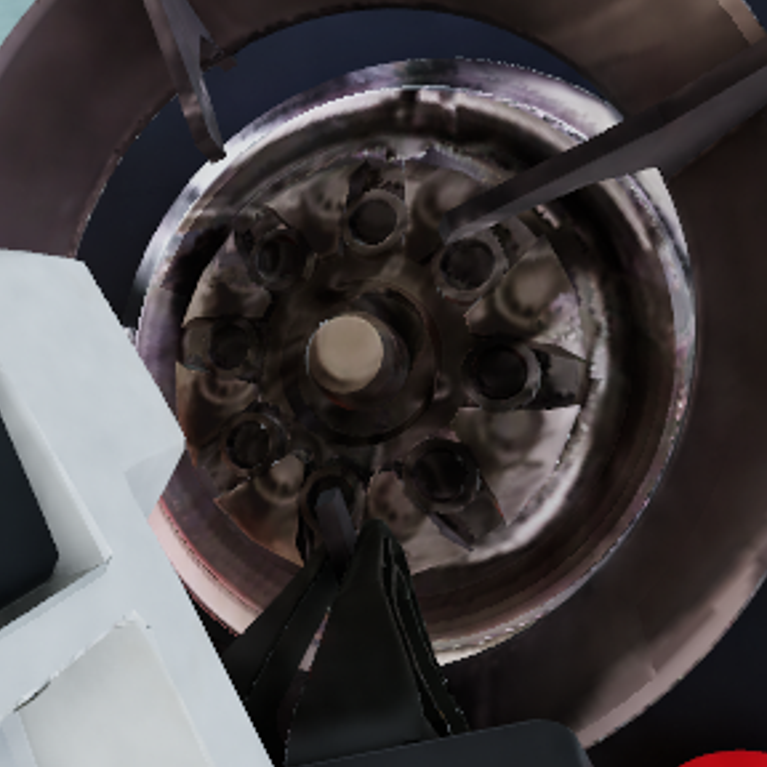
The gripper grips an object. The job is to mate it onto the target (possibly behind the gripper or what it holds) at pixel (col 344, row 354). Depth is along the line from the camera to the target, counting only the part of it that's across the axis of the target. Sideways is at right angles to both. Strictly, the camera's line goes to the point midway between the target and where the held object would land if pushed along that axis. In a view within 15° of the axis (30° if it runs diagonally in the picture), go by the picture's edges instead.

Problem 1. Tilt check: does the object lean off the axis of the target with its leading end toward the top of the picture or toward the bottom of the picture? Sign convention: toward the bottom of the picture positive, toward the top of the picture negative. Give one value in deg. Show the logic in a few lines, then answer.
Leading end at [328, 339]
50 mm back along its center line: [257, 310]
If it were straight, that would be at [258, 296]
The difference has a component of 12.8 px toward the bottom of the picture
At about 4.12 px/mm, that's 12.8 / 4.12 = 3.1 mm
Its tail end leans asin(3.1 / 50) = 4° that way, so its leading end points toward the top of the picture
=> -4
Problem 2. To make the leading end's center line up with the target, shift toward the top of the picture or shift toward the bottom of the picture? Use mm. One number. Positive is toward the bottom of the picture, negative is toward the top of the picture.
1.6
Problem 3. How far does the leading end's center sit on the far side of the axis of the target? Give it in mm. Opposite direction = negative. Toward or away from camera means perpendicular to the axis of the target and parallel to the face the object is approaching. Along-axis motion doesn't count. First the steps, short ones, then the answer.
Leading end at [328, 339], target at [344, 354]
Gap along the axis ≈ 9.7 mm
Pushed straight on, it lands at [338, 345]
Its miss has a component of 9.9 px further from the camera
Scale that way ≈ 2.79 px/mm
Offset = 9.9 / 2.79 = 3.5 mm
=> 3.5
